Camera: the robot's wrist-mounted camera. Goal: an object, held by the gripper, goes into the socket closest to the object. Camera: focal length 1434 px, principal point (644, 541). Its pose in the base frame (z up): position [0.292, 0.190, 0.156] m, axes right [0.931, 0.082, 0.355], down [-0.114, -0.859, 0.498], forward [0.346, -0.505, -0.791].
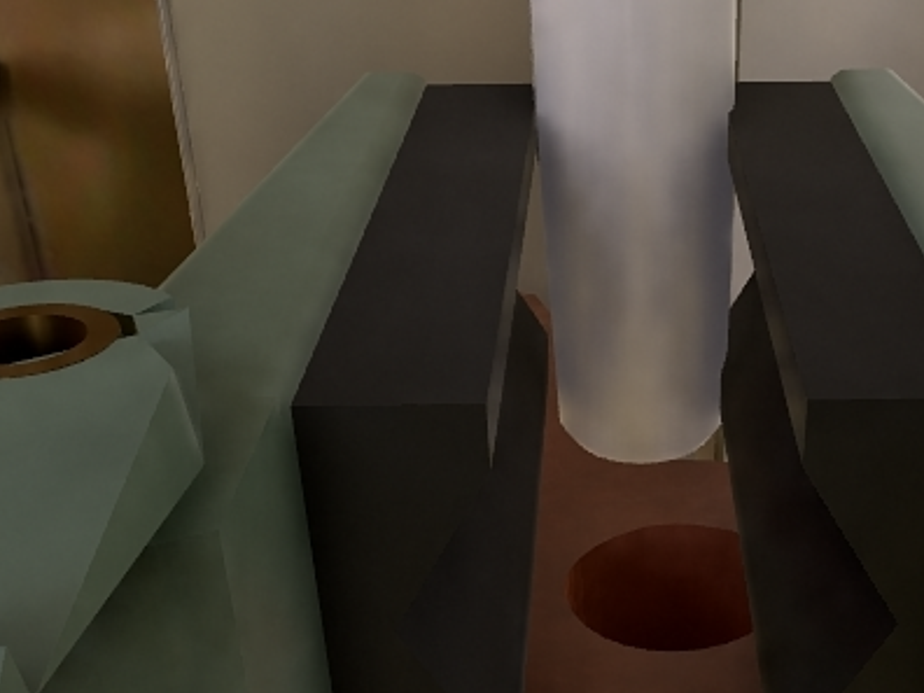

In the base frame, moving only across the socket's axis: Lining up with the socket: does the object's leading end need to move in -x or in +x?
+x
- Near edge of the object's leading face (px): (642, 471)

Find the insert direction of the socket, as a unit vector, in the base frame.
[0.12, -0.99, 0.00]
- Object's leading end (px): (642, 430)

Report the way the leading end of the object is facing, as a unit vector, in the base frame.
[0.11, -0.99, 0.00]
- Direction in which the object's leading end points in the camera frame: [0.02, 0.84, 0.54]

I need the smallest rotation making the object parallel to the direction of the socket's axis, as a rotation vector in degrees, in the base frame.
[0, 0, 0]
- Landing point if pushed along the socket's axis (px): (646, 565)

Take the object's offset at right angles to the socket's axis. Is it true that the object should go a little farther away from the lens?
No

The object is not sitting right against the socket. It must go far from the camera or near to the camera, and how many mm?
Near to the camera, by 2.7 mm.
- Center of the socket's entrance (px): (677, 583)
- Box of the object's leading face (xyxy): [561, 393, 723, 471]

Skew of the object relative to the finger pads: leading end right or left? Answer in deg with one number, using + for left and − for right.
-1

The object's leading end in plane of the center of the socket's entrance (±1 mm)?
No
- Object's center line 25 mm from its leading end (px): (635, 88)
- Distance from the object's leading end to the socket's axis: 3.6 mm
